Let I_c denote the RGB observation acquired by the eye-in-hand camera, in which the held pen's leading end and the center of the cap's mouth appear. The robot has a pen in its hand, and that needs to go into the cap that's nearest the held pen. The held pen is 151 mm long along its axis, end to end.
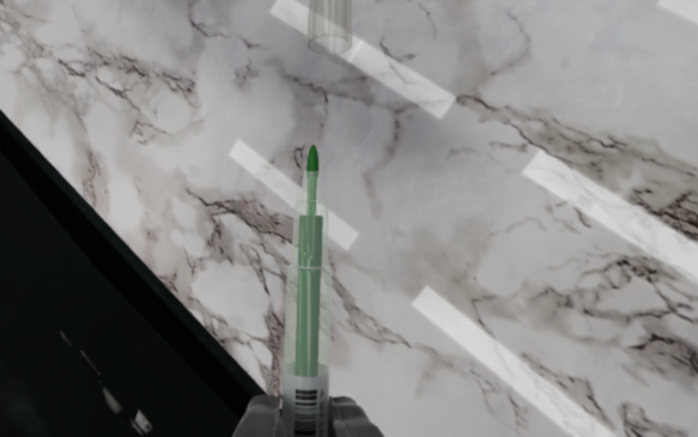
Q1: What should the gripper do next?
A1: Move the pen 3.1 mm right. Then slide it straight in.
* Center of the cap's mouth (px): [329, 45]
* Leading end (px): [313, 144]
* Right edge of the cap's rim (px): [348, 45]
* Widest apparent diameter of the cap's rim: 37 px
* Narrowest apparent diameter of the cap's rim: 17 px
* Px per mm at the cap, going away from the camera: 2.1
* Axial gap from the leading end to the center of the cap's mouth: 23.2 mm
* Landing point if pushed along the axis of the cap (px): [315, 45]
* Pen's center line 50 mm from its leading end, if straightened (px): [307, 377]
